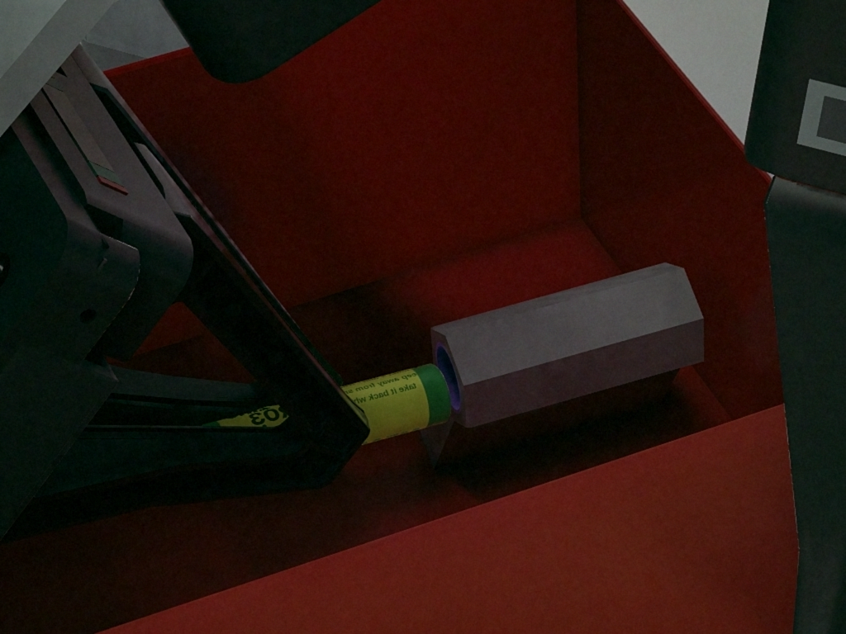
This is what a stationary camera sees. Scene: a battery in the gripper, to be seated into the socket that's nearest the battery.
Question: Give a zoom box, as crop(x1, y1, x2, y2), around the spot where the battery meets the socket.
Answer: crop(340, 280, 520, 460)
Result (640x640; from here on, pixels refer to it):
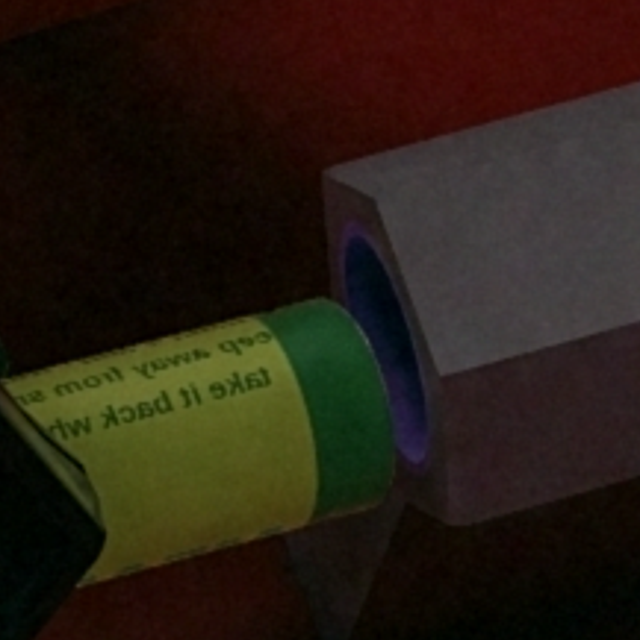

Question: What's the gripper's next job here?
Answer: Swing the battery's rear end 7 degrees away from the camera, pivoting on its leading end. Move the battery 2.0 mm up in the image and 1.9 mm away from the camera. Then push it straight in.

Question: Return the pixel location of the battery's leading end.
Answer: (375, 394)

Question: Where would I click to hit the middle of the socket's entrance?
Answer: (385, 348)

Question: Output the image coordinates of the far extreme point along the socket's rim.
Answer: (360, 356)

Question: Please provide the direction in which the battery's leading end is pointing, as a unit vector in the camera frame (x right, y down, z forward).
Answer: [0.91, -0.23, 0.34]

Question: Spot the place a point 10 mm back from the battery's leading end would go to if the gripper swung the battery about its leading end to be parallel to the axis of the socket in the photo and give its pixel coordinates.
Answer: (176, 450)

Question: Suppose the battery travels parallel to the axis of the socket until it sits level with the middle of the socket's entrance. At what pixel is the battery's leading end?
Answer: (405, 386)

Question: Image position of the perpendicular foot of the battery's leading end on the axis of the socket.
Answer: (355, 357)
